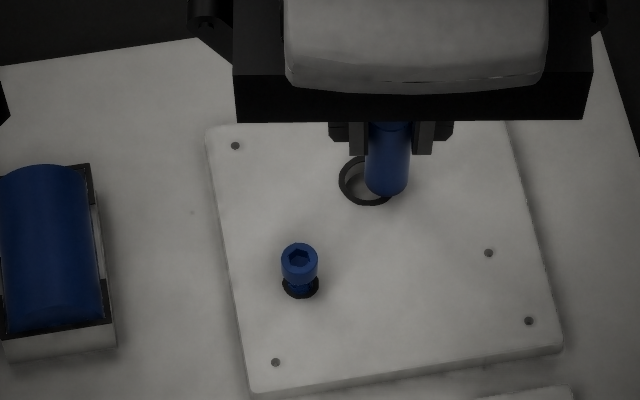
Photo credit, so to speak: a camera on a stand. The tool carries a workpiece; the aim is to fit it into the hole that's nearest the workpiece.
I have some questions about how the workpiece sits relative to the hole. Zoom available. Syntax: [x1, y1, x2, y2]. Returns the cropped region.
[280, 80, 450, 250]
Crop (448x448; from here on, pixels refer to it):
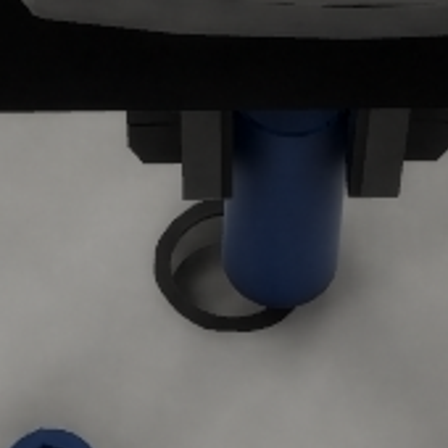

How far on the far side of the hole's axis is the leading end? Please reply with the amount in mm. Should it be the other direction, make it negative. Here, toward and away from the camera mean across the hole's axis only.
-0.2

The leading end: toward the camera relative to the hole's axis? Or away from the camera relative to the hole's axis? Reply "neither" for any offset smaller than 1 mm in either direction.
neither

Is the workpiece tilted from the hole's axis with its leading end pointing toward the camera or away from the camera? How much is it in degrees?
Away, 4°

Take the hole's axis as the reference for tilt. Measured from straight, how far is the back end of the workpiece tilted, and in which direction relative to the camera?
4°, toward the camera
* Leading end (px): [280, 258]
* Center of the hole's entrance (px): [231, 264]
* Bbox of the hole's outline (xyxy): [171, 211, 293, 316]
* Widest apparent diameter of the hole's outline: 123 px
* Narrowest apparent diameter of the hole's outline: 104 px
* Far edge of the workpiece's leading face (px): [282, 206]
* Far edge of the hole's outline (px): [234, 211]
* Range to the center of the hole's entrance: 70.0 cm
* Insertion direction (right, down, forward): [0.00, 0.51, 0.86]
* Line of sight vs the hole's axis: 31°
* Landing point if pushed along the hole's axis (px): [279, 267]
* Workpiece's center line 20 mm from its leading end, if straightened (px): [284, 181]
